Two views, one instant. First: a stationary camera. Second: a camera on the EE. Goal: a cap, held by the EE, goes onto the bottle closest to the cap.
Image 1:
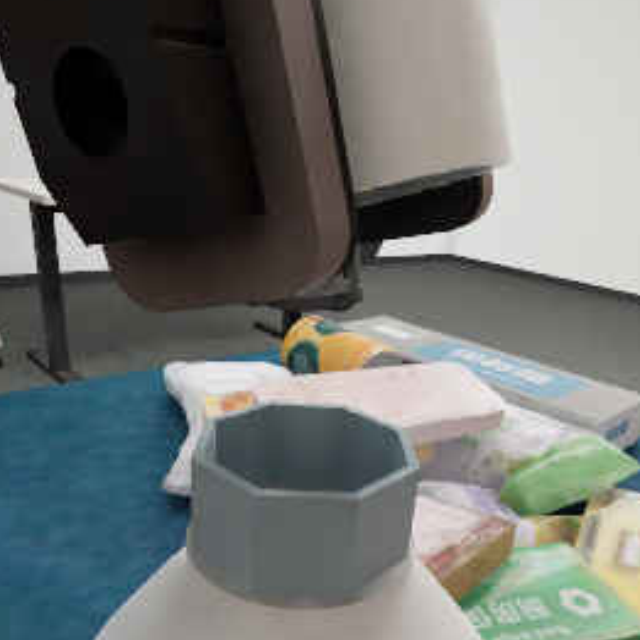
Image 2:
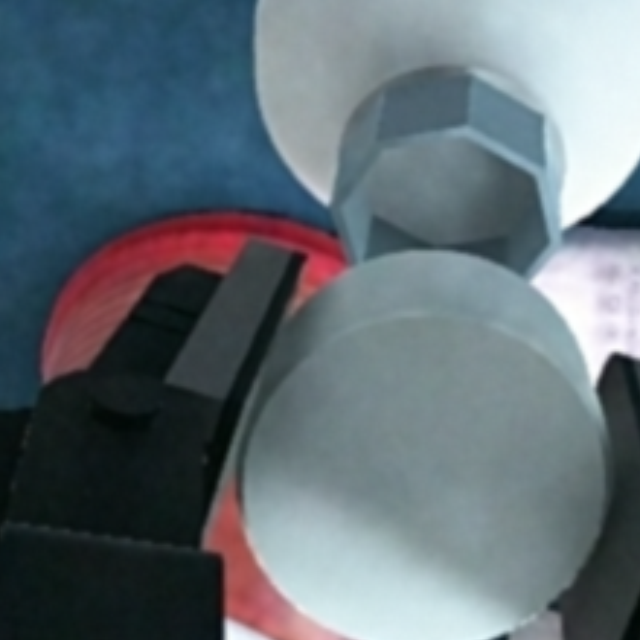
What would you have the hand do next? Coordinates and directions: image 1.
Swing the cap's rear end 18 deg right and 7 deg to the near side, pivoting on its leading end. Shift the cap 2.7 mm left. Then slide it straight on.

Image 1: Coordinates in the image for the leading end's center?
(347, 203)

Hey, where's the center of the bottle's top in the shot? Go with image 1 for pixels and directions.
(308, 442)

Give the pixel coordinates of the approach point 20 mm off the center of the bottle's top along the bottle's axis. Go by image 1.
(317, 291)

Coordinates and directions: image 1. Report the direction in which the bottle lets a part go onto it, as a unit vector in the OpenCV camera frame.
[-0.09, 0.91, 0.41]

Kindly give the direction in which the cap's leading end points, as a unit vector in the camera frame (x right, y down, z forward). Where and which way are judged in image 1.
[0.22, 0.93, 0.30]

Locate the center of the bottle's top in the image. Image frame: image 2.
(446, 225)

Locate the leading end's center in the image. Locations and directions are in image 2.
(427, 409)

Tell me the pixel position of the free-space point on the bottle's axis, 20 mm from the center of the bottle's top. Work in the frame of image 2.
(437, 327)

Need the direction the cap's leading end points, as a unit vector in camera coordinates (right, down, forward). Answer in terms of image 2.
[-0.05, -0.16, 0.98]

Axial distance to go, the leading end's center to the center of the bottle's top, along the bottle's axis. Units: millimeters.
30.2 mm

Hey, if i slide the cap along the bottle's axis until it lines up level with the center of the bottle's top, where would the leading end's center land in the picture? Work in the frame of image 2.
(442, 243)

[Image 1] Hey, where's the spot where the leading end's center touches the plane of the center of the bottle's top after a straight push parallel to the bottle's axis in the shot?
(328, 447)
